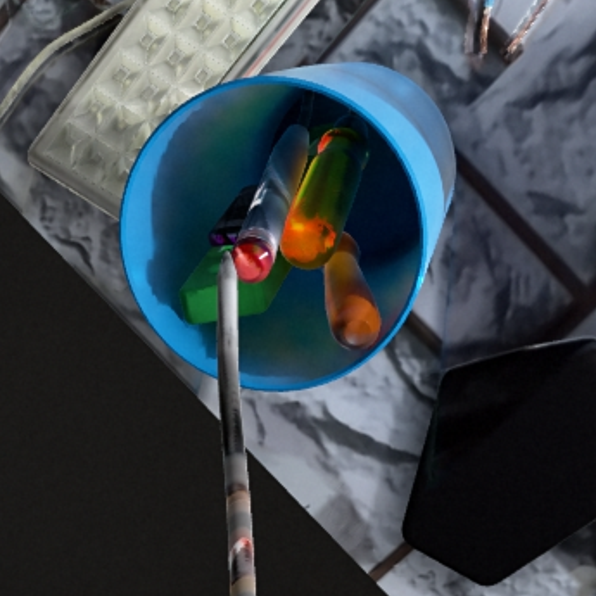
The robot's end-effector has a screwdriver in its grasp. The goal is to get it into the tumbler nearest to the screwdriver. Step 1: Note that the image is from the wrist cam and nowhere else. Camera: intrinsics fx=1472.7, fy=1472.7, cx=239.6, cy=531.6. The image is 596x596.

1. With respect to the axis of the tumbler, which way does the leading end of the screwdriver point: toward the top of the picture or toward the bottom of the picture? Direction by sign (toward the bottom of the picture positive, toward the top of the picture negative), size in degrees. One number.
-21
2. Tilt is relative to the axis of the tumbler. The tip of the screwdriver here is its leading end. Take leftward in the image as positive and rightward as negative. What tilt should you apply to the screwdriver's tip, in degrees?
-16°
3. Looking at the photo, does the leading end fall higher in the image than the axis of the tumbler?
no
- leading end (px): (226, 254)
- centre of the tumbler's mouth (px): (269, 240)
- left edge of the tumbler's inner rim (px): (124, 235)
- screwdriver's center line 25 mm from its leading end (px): (233, 306)
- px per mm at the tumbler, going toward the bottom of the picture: 3.8
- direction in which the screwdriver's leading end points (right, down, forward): [-0.08, -0.65, 0.75]
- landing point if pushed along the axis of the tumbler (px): (237, 245)
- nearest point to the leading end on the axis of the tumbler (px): (258, 248)
